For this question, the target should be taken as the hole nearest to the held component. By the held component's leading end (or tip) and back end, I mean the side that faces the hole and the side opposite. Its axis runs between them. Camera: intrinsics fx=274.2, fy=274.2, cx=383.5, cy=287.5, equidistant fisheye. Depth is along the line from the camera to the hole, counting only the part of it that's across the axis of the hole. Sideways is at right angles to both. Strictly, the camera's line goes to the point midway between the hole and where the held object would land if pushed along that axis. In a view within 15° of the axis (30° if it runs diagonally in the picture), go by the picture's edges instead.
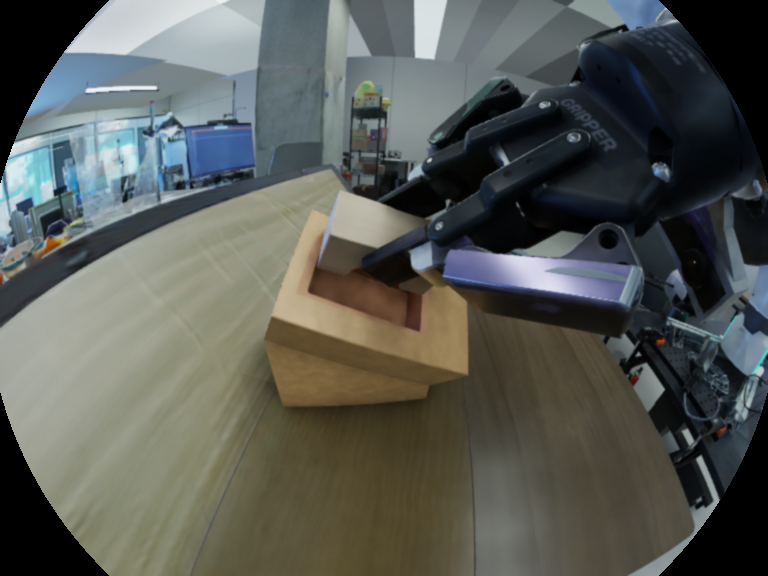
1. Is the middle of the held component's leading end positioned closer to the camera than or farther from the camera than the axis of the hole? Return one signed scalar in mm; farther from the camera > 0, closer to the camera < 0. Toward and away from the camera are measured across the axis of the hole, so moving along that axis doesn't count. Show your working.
Leading end at (374, 260), hole at (372, 286)
Gap along the axis ≈ 5.3 mm
Pushed straight in, it lands at (370, 265)
Its miss has a component of 14.4 px farther from the camera
Scale that way ≈ 1.38 px/mm
Offset = 14.4 / 1.38 = 10.4 mm
So: 10.4
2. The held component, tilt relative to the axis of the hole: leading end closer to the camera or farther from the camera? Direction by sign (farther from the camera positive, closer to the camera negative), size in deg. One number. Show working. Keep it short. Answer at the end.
If it were straight, the held component would be seen about 42° from end-on
It's seen about 39° from end-on
Its back end leans 42 - 39 = 3° closer to the camera, so its leading end points farther from the camera
So: 3
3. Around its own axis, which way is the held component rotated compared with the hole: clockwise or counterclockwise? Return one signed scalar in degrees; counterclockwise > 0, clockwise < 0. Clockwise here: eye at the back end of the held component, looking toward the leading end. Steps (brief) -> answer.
Across its leading end, its midline runs from (321, 245) to (422, 273)
Matched to the hole, that would run from (322, 242) to (422, 277)
So it's rolled about 5° counterclockwise
So: 5
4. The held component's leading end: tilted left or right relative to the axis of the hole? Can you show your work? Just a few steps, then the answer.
Leading end at (374, 260)
20 mm back along its center line: (389, 239)
If it were straight, that would be at (392, 240)
The difference has a component of 2.9 px left
At about 1.99 px/mm, that's 2.9 / 1.99 = 1.5 mm
Its back end leans asin(1.5 / 20) = 4° that way, so its leading end points right
So: Right
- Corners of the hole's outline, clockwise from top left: (323, 240), (422, 282), (420, 332), (307, 292)
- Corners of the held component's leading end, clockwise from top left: (326, 225), (422, 254), (423, 295), (316, 268)
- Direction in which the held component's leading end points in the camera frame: [-0.39, 0.44, 0.81]
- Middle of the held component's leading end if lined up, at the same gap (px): (376, 282)
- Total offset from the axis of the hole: 13.8 mm
